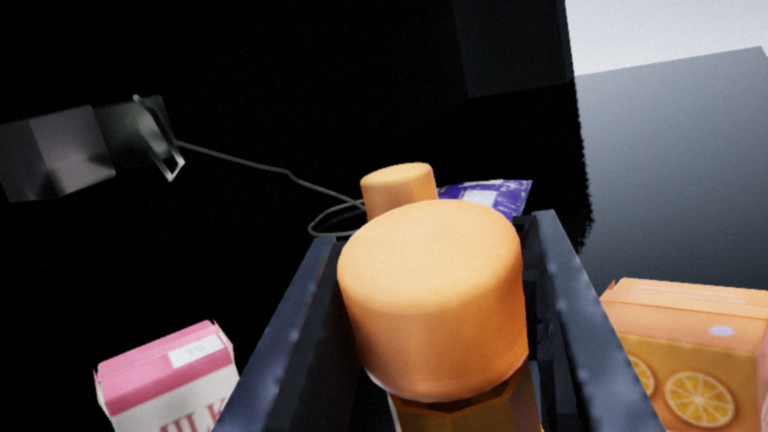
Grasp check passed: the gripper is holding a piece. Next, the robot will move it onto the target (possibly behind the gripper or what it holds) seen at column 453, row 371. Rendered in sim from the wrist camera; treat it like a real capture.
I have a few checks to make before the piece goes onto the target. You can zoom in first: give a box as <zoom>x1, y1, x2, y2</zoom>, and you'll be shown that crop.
<zoom>360, 162, 630, 432</zoom>
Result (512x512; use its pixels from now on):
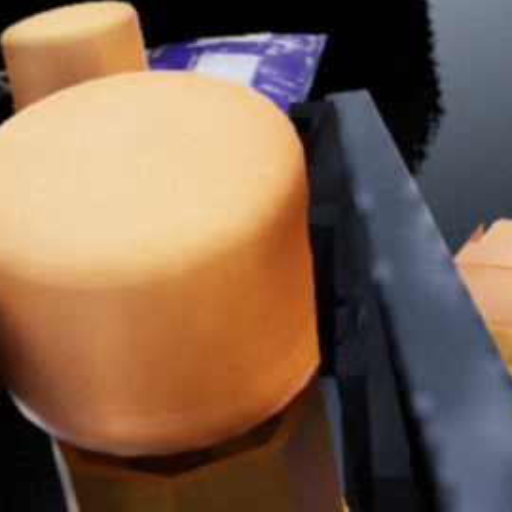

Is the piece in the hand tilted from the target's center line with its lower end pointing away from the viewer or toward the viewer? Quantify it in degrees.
away, 14°
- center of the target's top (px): (177, 396)
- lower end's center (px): (159, 322)
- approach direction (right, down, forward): [0.22, 0.93, 0.29]
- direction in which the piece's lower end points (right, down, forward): [0.22, 0.83, 0.52]
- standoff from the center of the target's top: 5.8 mm
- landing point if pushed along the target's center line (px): (171, 376)
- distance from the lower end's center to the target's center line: 3.6 mm
